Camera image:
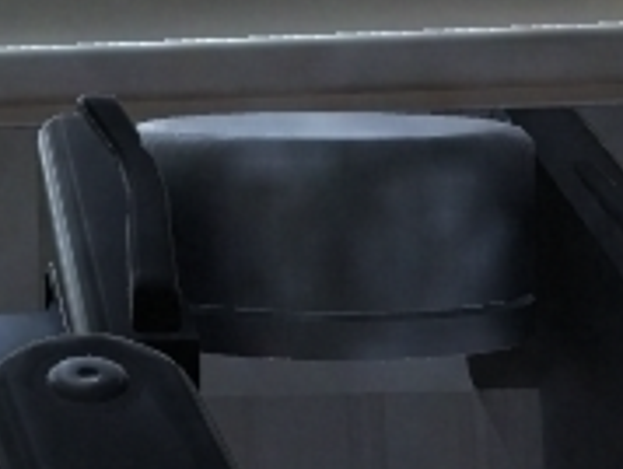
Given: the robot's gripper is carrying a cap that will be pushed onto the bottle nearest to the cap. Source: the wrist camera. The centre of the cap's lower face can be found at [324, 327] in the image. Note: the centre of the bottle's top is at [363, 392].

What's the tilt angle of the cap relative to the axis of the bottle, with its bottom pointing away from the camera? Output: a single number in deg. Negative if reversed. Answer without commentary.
+10.5

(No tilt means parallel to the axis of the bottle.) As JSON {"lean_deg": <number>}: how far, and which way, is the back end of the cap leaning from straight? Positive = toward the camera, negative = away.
{"lean_deg": 10.5}

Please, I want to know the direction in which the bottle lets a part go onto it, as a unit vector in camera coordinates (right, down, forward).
[0.02, 0.99, -0.15]

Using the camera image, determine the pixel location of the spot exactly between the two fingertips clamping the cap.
[300, 233]

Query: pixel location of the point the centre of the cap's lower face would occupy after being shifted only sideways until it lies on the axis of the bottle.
[360, 325]

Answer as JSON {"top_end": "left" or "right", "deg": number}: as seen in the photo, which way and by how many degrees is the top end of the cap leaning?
{"top_end": "right", "deg": 2.4}

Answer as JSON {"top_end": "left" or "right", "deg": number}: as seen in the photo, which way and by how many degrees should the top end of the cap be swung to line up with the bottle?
{"top_end": "left", "deg": 2.4}

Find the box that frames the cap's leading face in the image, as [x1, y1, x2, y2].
[118, 298, 537, 362]

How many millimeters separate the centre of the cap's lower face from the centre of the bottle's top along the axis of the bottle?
4 mm

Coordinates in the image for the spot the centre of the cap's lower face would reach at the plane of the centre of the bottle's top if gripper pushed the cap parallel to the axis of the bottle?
[327, 393]
